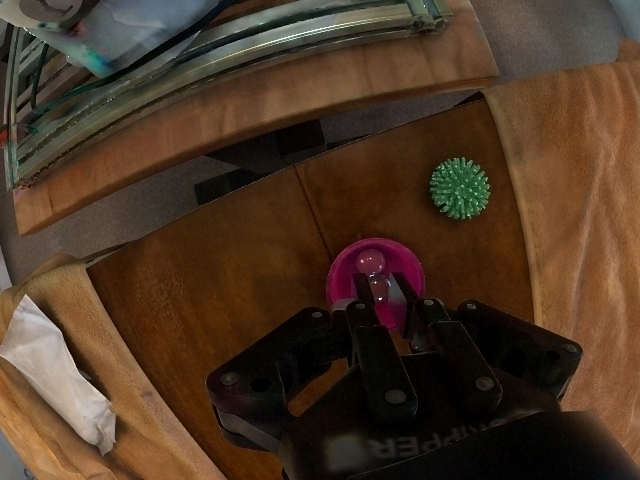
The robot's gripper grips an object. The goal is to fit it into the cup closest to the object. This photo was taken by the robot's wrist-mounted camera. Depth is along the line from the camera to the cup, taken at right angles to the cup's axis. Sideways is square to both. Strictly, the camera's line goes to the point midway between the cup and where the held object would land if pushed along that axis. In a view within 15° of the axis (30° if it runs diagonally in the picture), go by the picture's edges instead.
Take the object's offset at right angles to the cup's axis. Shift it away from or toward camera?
Away

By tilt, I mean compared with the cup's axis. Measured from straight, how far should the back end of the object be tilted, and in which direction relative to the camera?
12°, toward the camera

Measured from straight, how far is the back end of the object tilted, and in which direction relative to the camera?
12°, away from the camera

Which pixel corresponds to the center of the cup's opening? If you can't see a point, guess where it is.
[377, 289]

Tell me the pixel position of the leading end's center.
[375, 285]

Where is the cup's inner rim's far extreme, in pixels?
[394, 326]

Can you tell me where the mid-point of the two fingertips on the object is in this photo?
[375, 288]

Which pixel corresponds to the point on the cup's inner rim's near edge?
[357, 248]

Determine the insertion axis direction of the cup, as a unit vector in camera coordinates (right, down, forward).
[0.04, -0.14, 0.99]

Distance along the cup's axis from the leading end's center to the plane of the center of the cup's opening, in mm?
2.3 mm

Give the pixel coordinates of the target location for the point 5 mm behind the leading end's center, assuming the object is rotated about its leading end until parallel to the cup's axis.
[376, 288]

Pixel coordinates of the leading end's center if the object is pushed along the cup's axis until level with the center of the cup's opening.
[375, 284]
